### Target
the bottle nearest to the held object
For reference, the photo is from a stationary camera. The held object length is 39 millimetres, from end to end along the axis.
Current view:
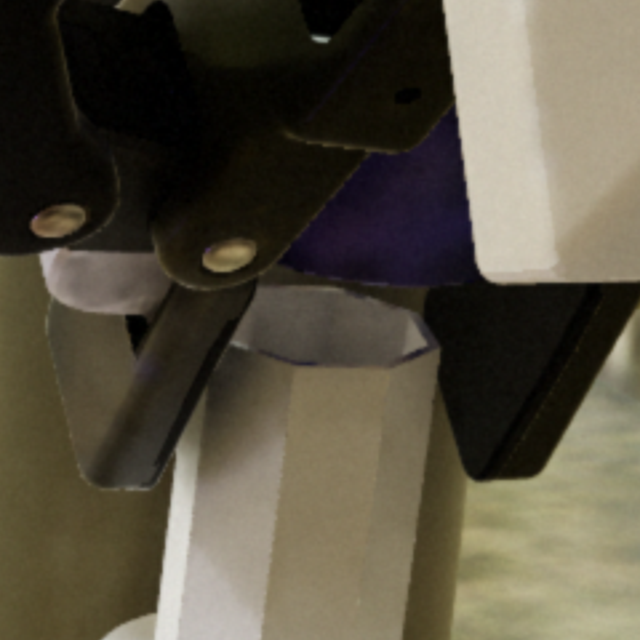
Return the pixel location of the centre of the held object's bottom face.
x=349, y=211

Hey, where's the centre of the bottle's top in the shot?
x=317, y=325

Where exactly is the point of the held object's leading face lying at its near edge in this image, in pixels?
x=340, y=282

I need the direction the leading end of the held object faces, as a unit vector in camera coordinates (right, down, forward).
[-0.15, 0.89, 0.43]

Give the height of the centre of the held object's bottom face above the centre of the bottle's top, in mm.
12

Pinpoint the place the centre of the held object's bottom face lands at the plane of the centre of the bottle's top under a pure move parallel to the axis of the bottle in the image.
x=334, y=332

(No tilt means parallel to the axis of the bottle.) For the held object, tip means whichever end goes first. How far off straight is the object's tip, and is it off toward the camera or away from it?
4°, away from the camera

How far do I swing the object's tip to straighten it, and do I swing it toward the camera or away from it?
4°, toward the camera

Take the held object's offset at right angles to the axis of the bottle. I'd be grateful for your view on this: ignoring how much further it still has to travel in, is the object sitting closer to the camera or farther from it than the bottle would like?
closer
